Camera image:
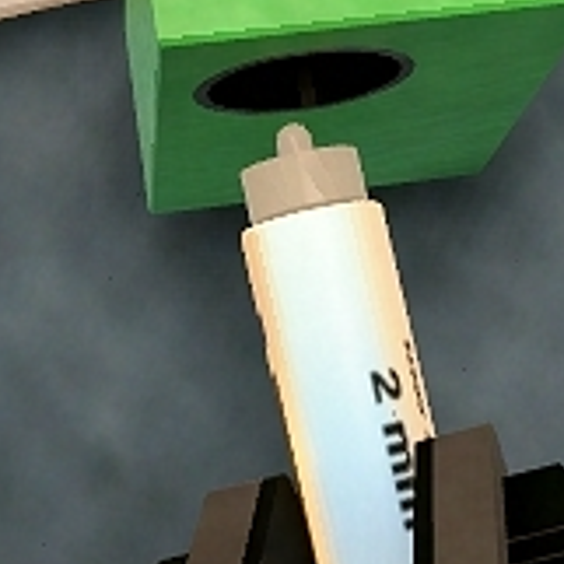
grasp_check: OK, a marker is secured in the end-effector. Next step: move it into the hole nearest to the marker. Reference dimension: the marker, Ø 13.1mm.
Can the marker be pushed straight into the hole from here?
Not yet. Tilt the marker's back end 4 deg left and 5 deg to the near side, pivoting on its leading end. Move the marker 1.9 mm right. Then guide it straight in.

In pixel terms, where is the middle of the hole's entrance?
[304, 82]

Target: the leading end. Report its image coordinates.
[290, 124]

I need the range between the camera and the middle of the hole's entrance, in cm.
19.1 cm

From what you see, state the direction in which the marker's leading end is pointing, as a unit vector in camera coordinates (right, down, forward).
[-0.23, -0.96, 0.14]

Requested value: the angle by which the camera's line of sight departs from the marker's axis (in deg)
81 deg

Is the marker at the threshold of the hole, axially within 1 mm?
No

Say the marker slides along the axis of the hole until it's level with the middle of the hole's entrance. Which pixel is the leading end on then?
[284, 86]
